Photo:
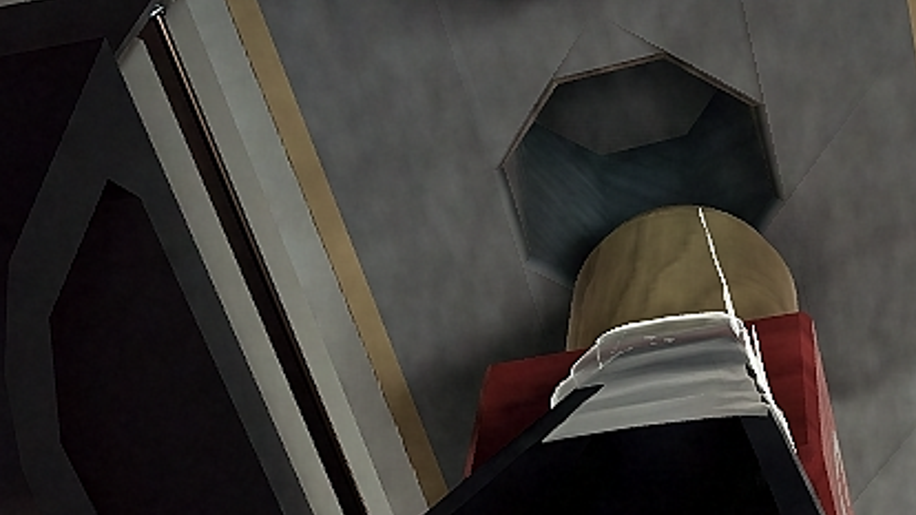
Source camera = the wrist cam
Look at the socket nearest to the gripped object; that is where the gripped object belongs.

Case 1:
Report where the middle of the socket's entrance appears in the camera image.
(640, 187)
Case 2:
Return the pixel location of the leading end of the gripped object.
(685, 288)
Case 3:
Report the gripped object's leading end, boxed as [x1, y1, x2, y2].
[583, 199, 787, 371]
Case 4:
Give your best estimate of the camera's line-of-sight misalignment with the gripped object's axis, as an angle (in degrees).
33°
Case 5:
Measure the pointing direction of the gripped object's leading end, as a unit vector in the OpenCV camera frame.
[-0.01, -0.54, 0.84]
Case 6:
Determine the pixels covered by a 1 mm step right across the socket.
9.5
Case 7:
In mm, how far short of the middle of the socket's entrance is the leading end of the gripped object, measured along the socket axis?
2.3 mm
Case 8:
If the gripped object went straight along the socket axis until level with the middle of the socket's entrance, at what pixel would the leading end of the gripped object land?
(683, 276)
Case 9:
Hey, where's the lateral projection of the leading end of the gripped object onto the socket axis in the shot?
(642, 197)
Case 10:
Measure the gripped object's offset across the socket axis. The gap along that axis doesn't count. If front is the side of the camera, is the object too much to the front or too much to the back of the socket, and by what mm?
Too much to the back, 12.1 mm.
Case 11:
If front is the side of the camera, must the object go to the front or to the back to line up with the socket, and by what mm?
To the front, 12.1 mm.
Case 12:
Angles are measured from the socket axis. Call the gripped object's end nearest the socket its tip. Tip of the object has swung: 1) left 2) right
2
